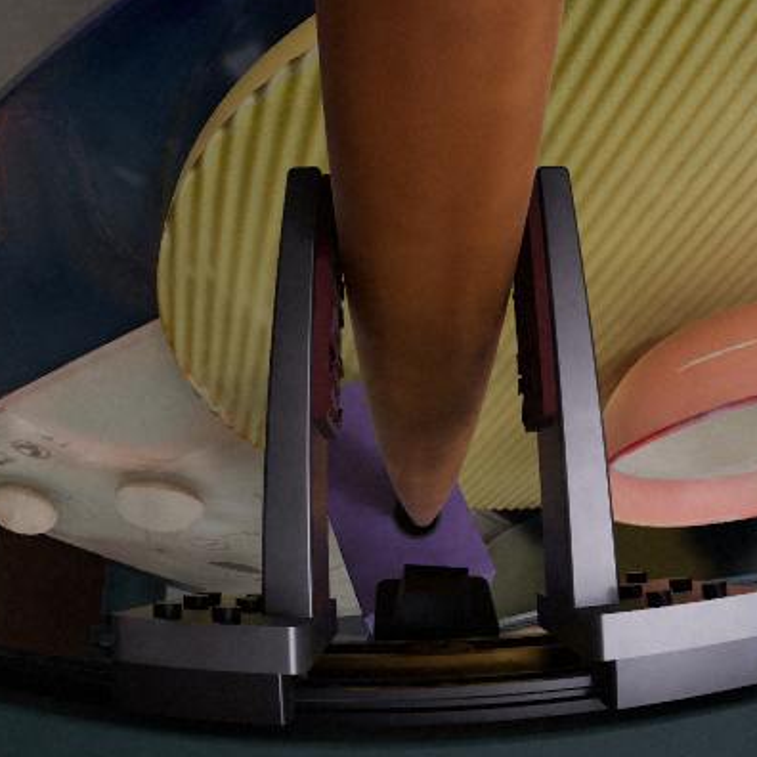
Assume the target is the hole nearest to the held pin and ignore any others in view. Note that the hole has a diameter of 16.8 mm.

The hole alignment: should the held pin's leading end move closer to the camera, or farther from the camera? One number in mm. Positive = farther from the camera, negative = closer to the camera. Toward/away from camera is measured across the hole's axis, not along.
+1.0

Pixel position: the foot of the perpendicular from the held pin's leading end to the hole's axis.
[416, 515]

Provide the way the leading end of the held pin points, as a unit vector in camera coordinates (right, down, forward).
[-0.07, 0.51, 0.85]

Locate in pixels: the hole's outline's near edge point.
[416, 535]

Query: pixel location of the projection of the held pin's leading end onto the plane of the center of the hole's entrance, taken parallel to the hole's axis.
[422, 517]

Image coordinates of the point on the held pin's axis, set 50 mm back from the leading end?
[423, 480]

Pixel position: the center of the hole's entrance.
[416, 515]

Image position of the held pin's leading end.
[422, 517]

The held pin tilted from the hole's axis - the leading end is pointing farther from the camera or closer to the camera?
Farther

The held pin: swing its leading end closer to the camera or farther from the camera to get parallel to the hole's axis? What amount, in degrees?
Closer, 4.5°
